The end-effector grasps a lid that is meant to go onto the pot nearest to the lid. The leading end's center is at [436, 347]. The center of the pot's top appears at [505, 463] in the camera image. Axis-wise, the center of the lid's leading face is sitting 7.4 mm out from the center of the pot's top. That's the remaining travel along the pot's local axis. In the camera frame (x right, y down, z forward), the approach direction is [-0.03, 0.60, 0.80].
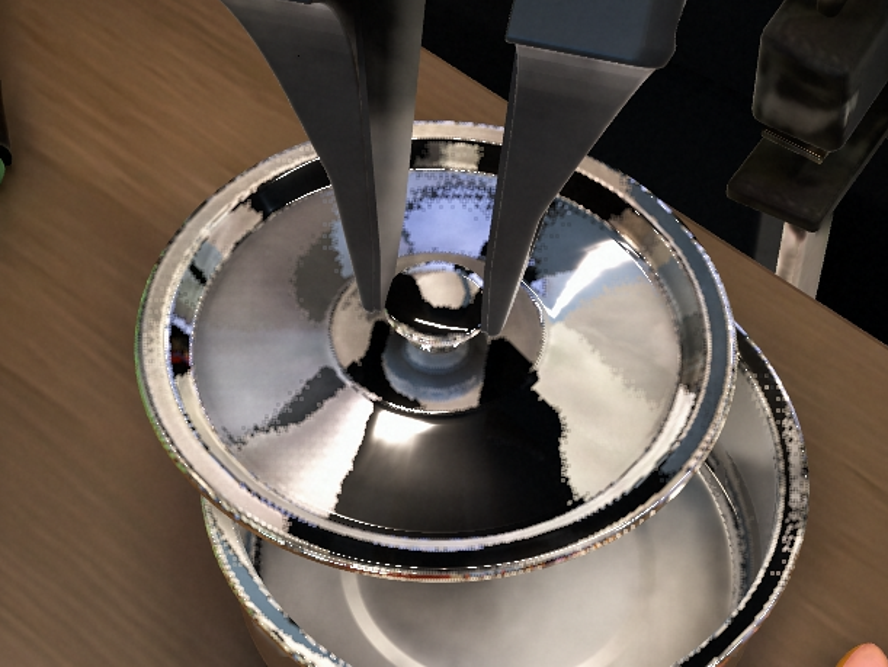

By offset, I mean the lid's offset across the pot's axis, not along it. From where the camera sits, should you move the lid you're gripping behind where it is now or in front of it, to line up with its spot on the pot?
In front
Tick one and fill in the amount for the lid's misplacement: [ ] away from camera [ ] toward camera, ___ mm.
Away from camera, 17.2 mm
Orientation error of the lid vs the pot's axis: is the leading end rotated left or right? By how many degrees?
Right, 1°
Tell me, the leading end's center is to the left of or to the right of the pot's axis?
Left
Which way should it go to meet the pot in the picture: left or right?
Right
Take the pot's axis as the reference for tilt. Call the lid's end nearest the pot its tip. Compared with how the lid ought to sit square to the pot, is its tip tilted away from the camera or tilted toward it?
Toward it
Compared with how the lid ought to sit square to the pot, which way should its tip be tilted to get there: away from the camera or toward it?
Away from the camera
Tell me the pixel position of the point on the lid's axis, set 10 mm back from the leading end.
[437, 306]
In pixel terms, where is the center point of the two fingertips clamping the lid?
[438, 316]
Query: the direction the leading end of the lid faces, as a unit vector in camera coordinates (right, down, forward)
[-0.03, 0.66, 0.75]
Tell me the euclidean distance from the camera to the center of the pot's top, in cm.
50.9 cm
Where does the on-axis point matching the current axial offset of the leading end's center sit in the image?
[507, 437]
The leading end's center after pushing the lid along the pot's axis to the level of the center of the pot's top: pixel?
[435, 373]
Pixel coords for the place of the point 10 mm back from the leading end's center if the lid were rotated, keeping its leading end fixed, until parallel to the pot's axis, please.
[438, 310]
